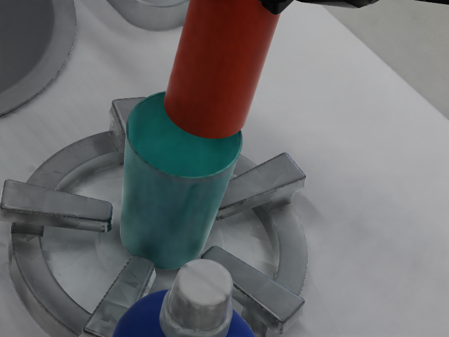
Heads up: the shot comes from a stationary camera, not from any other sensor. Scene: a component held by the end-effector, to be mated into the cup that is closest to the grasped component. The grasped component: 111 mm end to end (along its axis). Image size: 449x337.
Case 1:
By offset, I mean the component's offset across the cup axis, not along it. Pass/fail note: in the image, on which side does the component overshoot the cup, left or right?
Right

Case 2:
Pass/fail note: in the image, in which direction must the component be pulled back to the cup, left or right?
Left

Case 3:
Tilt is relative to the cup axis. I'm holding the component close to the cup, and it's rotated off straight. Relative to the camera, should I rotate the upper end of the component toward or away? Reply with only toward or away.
toward

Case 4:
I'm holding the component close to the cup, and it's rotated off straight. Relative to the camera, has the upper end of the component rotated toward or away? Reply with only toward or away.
away

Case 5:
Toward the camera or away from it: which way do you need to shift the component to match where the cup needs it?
Toward

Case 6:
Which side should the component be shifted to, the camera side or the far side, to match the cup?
The camera side, 11.0 mm.

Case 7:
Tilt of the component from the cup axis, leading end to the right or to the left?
Left

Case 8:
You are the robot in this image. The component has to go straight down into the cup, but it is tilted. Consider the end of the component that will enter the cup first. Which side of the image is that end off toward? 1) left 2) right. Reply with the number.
1
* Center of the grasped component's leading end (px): (205, 108)
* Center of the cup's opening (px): (184, 133)
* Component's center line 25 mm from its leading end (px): (218, 63)
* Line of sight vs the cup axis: 43°
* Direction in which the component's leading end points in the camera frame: [-0.21, 0.69, 0.69]
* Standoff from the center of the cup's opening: 5.1 mm
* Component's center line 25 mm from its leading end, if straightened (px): (215, 65)
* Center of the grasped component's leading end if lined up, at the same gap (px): (186, 124)
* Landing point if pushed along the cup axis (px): (203, 117)
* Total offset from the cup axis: 12.5 mm
